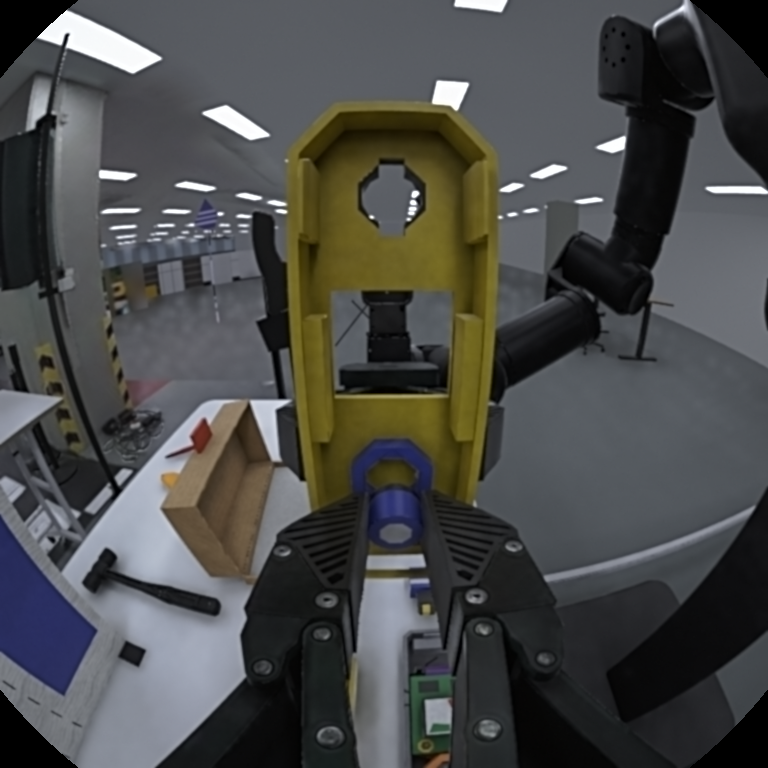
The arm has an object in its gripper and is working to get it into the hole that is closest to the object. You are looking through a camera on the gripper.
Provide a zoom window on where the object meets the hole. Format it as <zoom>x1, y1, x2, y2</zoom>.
<zoom>330, 410, 460, 540</zoom>
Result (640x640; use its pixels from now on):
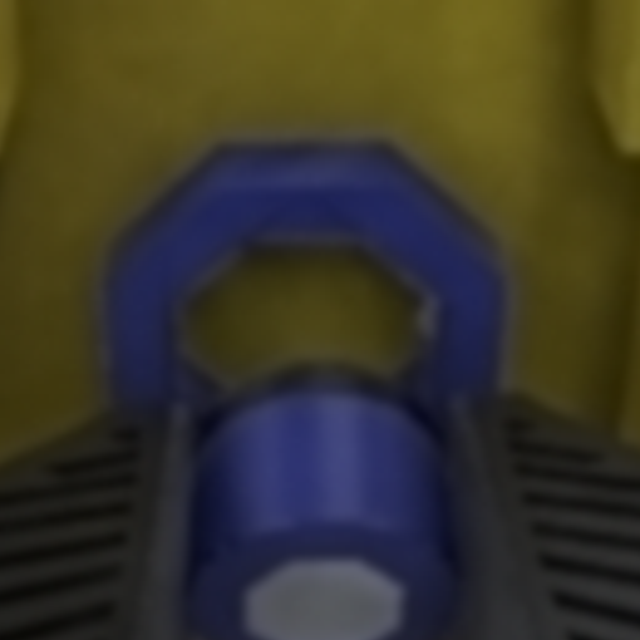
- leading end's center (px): (315, 437)
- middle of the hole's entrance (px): (304, 356)
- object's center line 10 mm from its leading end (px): (319, 521)
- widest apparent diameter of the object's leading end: 239 px
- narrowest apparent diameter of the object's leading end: 164 px
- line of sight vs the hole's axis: 36 deg
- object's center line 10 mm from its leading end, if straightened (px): (320, 511)
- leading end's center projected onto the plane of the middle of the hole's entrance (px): (312, 388)
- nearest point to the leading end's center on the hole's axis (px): (306, 404)

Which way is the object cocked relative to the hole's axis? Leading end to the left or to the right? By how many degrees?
0 deg

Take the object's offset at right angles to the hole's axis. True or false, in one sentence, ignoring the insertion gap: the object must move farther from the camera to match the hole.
False, it must not move farther from the camera.

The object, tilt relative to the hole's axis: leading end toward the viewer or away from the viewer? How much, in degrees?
7 deg toward

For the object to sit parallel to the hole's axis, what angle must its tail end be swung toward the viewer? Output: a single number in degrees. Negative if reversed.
7

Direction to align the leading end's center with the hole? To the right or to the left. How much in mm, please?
1 mm left
